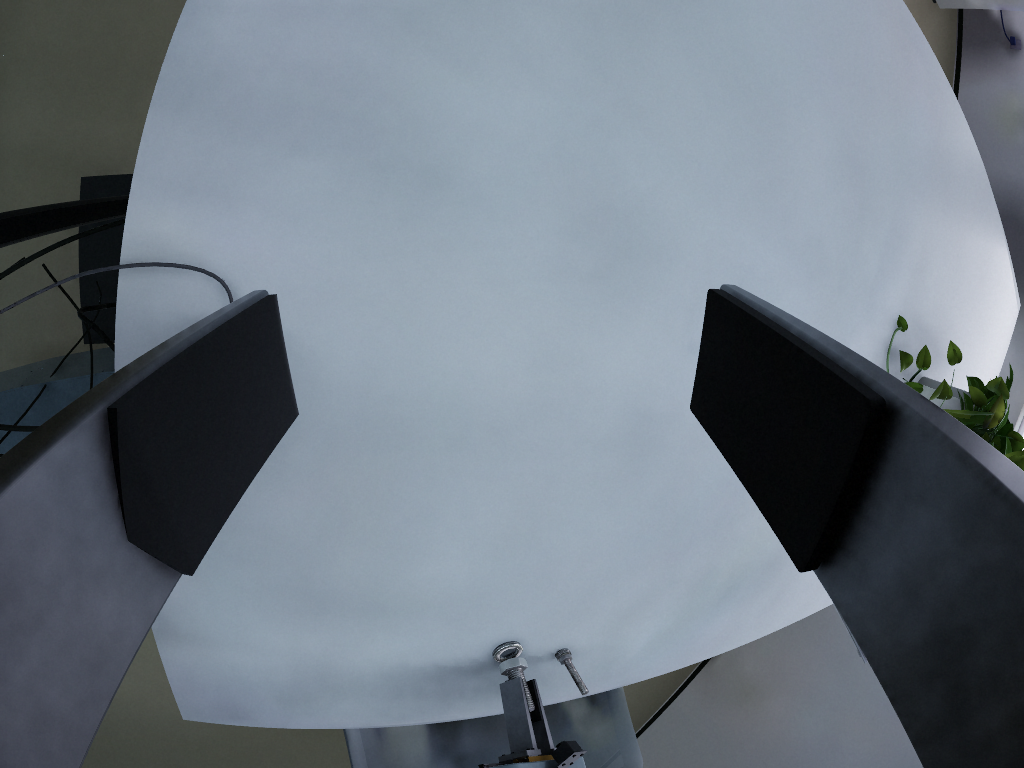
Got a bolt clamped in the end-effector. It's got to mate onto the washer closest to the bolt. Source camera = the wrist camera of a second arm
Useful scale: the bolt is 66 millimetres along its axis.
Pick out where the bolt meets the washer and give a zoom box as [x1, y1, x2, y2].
[460, 610, 560, 710]
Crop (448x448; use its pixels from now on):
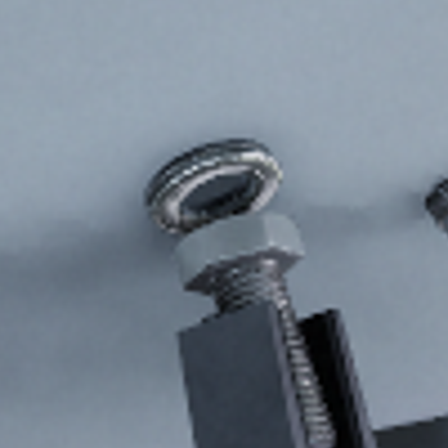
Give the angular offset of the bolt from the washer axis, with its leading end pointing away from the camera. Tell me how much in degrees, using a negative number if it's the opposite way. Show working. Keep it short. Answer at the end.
If it were straight, the bolt would be seen about 61° from end-on
It's seen about 70° from end-on
Its back end leans 70 - 61 = 9° further from the camera, so its leading end points nearer to the camera
Answer: -9
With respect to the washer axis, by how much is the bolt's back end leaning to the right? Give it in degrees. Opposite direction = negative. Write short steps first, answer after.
Leading end at (231, 234)
10 mm back along its center line: (242, 266)
If it were straight, that would be at (245, 263)
The difference has a component of 4.7 px to the left
At about 3.79 px/mm, that's 4.7 / 3.79 = 1.2 mm
Its back end leans asin(1.2 / 10) = 7° that way, so its leading end points to the right
Answer: -7
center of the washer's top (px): (218, 196)
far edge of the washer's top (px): (232, 226)
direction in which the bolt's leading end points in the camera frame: [-0.27, -0.56, 0.79]
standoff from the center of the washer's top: 3.8 mm
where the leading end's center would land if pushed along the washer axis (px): (226, 223)
